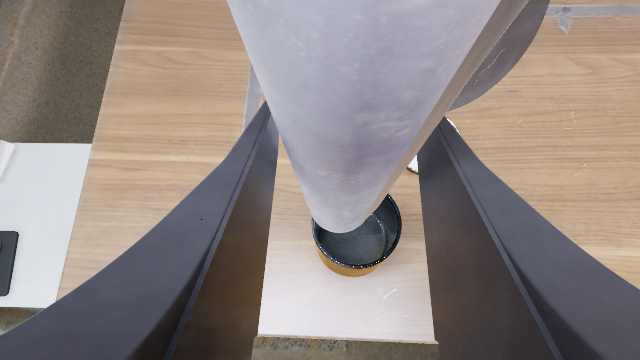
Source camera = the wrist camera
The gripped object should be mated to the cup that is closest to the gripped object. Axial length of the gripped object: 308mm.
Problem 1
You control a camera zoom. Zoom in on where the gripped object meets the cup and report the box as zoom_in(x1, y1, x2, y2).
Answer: zoom_in(180, 0, 450, 270)
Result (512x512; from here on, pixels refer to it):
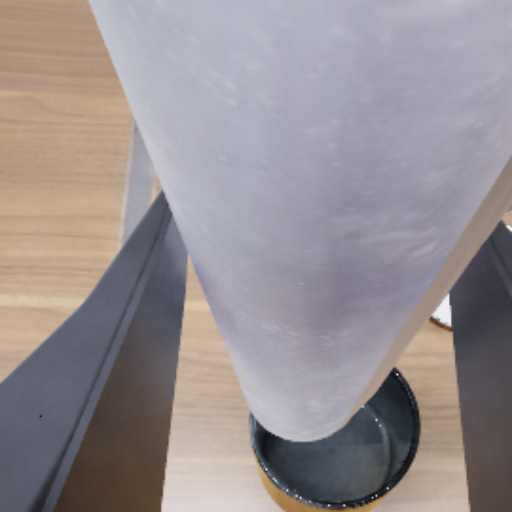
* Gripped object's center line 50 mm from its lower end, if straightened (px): [304, 343]
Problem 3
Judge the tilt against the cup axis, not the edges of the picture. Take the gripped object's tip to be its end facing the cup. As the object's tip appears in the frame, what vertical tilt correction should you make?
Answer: Tip tilted down
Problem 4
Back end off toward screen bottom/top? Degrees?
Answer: Toward screen bottom, 6°
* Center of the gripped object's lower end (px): [302, 383]
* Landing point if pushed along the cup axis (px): [299, 440]
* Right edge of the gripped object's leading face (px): [361, 382]
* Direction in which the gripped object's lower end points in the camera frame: [0.03, 0.21, 0.98]
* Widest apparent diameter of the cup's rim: 160 px
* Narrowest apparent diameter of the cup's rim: 155 px
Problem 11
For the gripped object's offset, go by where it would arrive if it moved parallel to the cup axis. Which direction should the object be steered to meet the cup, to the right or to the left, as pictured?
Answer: It should be steered to the right.
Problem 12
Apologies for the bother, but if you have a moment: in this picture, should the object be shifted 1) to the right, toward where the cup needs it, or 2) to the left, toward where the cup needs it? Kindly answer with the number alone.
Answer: 1
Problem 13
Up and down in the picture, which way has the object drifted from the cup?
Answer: Down
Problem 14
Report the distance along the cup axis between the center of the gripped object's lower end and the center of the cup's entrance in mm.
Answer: Can't tell exactly from nearly end-on: roughly 79 to 122 mm. A look from the side would settle it.
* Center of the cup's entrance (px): [334, 421]
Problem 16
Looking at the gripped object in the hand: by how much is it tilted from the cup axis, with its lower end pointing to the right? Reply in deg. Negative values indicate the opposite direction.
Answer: 0
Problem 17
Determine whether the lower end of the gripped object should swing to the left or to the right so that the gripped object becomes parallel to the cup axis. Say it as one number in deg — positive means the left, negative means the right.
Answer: 0
